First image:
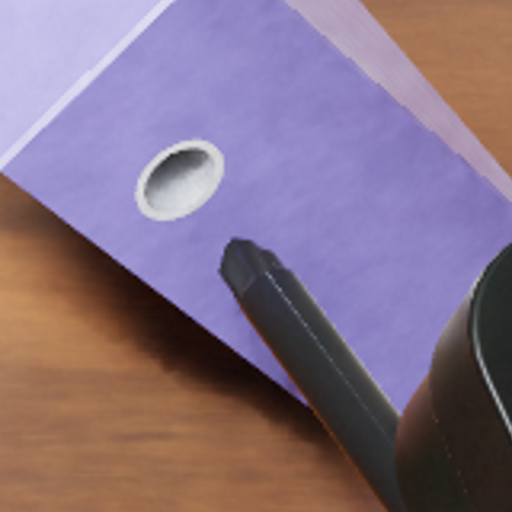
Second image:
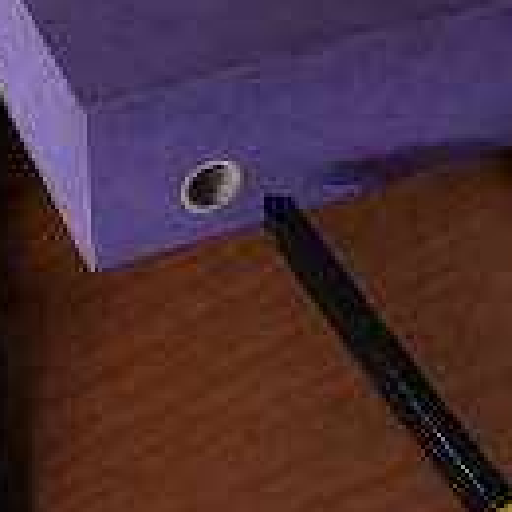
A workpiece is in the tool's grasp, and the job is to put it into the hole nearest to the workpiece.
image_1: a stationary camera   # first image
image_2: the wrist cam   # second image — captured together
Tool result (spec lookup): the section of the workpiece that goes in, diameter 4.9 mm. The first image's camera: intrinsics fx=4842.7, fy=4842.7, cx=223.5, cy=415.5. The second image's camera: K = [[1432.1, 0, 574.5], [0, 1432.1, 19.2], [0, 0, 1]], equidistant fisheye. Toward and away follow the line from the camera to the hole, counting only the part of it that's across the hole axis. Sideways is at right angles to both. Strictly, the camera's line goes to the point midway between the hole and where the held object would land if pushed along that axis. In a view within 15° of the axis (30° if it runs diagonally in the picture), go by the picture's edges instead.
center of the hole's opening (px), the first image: (179, 180)
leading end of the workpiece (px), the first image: (232, 243)
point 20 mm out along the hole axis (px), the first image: (308, 345)
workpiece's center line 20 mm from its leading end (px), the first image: (360, 417)
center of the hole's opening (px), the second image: (211, 186)
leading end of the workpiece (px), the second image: (267, 198)
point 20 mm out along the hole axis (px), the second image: (294, 310)
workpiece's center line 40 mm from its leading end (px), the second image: (468, 470)
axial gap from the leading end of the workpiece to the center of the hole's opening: 4 mm
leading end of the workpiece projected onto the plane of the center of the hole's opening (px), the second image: (253, 178)
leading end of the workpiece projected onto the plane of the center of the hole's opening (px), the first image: (210, 214)
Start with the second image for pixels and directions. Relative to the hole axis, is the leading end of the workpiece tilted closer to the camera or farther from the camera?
closer
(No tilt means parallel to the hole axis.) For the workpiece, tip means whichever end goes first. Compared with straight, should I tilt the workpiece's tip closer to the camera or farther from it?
Farther from the camera.
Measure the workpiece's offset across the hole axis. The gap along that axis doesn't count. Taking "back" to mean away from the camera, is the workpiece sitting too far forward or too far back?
too far back
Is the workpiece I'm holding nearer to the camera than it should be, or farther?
It's farther than it should be.
